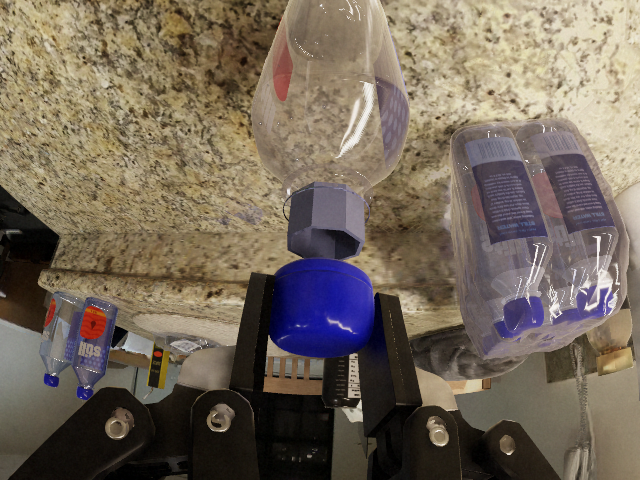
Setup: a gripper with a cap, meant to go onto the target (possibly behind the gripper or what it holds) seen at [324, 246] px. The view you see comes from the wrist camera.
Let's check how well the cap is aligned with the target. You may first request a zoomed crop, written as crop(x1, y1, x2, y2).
crop(250, 180, 440, 370)
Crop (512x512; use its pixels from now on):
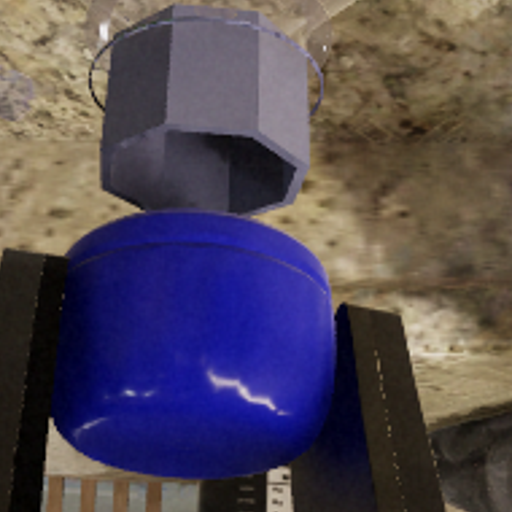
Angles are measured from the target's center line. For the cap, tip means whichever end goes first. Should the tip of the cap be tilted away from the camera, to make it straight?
No
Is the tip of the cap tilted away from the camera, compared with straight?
Yes
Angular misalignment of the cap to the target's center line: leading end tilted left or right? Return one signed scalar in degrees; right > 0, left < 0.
0
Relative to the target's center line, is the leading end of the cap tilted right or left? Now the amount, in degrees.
0 deg
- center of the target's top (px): (201, 178)
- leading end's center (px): (193, 278)
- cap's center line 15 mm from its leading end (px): (187, 399)
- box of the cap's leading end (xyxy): [60, 203, 327, 336]
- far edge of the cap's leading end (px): (190, 336)
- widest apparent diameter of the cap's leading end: 268 px
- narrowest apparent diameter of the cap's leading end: 133 px
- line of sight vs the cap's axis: 61 deg
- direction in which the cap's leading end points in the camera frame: [0.05, -0.80, 0.60]
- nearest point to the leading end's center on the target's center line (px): (196, 279)
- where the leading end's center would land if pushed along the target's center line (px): (198, 178)
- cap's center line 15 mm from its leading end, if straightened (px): (186, 405)
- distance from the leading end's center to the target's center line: 0.3 mm
